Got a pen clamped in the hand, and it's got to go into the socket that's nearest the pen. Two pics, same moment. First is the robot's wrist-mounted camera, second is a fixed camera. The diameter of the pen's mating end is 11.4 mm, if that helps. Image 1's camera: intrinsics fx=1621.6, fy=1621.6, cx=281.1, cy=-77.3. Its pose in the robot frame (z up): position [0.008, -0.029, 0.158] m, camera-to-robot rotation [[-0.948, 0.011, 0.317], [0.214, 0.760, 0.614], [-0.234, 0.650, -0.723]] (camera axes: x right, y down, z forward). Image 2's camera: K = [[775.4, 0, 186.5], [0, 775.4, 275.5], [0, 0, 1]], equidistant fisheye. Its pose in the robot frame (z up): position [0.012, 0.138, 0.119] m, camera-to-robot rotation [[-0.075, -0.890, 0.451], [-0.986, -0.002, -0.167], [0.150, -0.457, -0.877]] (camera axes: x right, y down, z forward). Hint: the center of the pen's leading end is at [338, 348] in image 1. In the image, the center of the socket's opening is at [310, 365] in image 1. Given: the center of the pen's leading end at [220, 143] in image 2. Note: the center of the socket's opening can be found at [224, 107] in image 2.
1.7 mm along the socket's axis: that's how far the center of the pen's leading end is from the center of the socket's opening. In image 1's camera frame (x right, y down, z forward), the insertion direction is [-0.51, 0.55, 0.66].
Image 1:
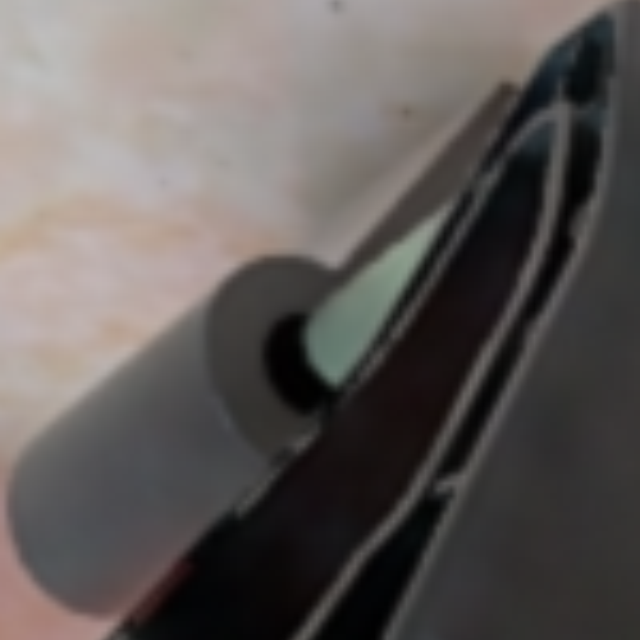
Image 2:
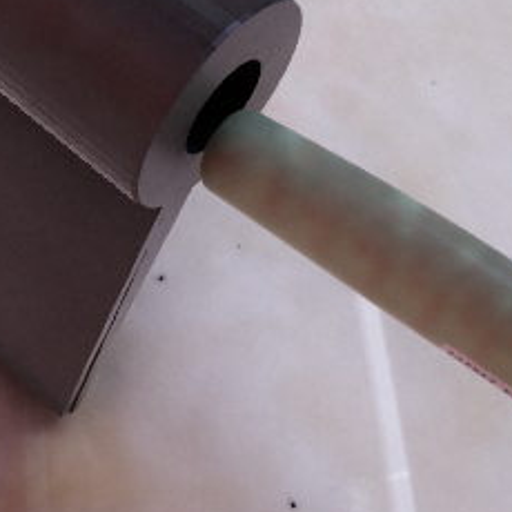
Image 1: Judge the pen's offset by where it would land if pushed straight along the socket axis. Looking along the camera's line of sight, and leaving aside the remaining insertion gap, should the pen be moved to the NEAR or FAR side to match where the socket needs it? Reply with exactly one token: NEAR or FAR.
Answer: NEAR
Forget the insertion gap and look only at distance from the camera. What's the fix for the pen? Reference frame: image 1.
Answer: Move it toward the camera.
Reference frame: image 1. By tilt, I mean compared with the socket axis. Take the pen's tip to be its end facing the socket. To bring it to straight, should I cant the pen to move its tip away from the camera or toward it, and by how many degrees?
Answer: Tip toward the camera, 7°
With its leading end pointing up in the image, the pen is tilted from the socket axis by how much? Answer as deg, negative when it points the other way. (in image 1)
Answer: 1
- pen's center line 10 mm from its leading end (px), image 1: [381, 319]
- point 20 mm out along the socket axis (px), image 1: [411, 294]
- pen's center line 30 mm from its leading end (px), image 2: [466, 298]
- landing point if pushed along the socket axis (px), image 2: [207, 133]
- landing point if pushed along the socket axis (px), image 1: [330, 353]
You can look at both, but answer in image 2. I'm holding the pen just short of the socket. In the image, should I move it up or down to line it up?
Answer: up
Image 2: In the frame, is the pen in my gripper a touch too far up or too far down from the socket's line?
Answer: down
